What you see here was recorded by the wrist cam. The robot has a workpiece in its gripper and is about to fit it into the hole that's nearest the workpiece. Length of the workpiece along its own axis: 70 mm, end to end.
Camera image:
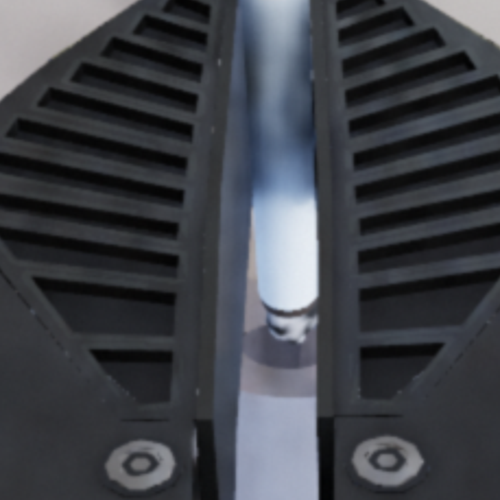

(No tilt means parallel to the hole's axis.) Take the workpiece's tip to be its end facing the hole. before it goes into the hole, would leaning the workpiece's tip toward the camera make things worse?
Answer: no
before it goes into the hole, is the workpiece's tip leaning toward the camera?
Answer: no
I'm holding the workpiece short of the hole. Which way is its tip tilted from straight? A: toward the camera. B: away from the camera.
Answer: B
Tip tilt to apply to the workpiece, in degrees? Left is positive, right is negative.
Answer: +3°
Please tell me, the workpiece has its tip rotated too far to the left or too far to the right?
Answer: Too far to the right.
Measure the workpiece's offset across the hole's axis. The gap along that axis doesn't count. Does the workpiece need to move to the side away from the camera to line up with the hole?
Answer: Yes
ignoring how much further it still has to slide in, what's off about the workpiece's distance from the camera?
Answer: it's too close
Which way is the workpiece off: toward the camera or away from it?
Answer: Toward the camera, 2 mm.
